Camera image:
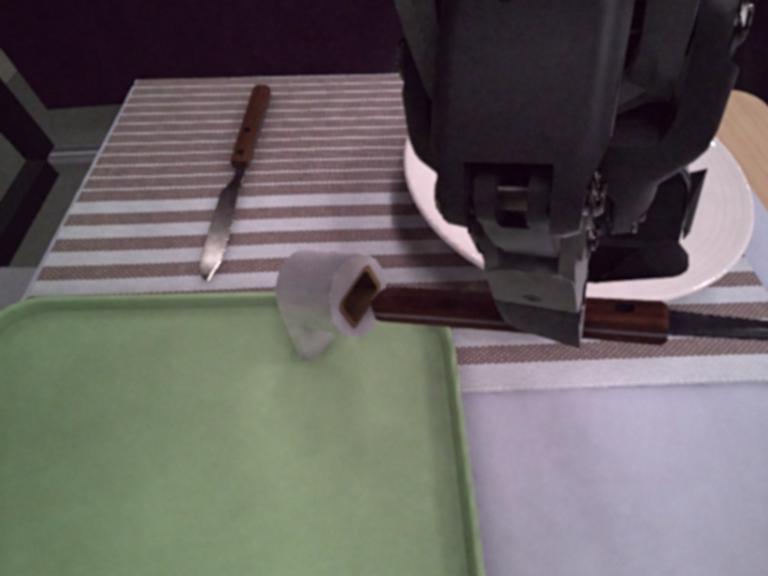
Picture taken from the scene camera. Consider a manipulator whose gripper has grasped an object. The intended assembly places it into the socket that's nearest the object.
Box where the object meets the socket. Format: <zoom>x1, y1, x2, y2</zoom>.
<zoom>330, 240, 520, 430</zoom>
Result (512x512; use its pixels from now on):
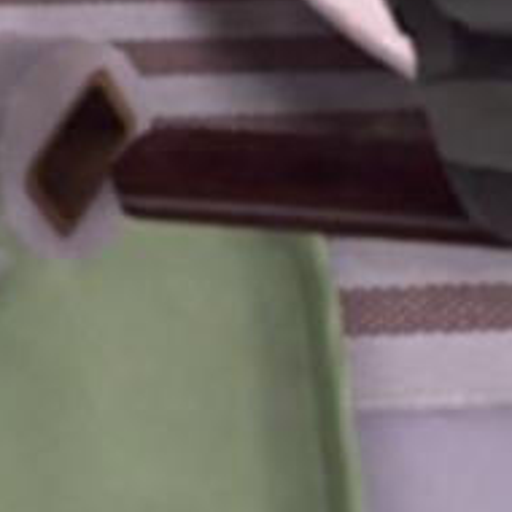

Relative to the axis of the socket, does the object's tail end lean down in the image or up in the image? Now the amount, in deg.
up, 5°

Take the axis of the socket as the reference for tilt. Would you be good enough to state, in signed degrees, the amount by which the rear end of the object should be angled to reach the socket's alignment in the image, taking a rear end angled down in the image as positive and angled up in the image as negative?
+5°

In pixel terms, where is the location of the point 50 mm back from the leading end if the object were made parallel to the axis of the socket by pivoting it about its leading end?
(437,226)

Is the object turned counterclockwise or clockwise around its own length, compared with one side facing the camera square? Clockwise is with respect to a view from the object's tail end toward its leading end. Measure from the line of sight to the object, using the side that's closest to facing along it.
counterclockwise

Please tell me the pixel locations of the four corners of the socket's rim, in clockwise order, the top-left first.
(97,76), (130,130), (68,227), (30,175)

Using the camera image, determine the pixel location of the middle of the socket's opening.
(83,151)

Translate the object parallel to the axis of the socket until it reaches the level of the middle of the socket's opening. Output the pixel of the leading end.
(90,163)

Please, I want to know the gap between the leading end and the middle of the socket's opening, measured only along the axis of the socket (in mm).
7.5 mm

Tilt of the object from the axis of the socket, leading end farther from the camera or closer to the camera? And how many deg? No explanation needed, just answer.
closer, 4°

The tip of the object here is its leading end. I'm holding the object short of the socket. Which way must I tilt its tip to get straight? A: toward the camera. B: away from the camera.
B

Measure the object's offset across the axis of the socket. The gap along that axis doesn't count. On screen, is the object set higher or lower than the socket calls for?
lower

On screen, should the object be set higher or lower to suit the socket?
higher

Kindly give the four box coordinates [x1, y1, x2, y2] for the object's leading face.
[99, 124, 155, 217]

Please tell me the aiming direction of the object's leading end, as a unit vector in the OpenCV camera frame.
[-0.84, -0.05, 0.54]

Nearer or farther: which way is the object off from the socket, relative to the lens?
Farther

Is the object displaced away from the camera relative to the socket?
Yes

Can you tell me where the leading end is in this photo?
(128,170)

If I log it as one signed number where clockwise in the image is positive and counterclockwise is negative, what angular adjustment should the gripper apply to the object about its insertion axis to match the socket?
-19°

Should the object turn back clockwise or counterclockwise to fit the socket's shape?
counterclockwise
